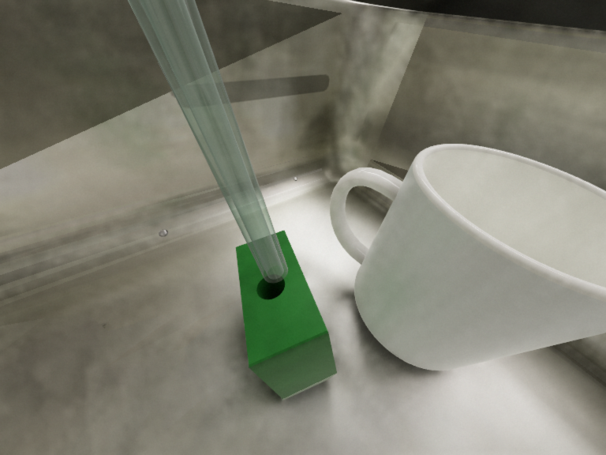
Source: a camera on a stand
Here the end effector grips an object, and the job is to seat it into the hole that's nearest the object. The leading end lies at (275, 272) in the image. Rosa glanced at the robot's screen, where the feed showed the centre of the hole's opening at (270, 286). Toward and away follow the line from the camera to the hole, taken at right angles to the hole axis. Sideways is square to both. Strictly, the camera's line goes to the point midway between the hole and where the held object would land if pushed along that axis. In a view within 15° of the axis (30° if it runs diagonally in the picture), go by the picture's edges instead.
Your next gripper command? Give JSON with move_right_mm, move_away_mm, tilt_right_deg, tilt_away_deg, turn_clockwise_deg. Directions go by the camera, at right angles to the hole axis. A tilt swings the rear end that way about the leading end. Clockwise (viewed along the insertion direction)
{"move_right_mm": -3.8, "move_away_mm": -2.1, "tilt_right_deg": 0, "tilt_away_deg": 0, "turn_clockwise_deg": 0}

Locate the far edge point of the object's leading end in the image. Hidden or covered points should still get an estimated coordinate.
(271, 263)

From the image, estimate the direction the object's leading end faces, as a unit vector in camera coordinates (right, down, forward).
[0.17, 0.75, 0.64]

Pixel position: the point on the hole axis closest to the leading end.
(268, 280)
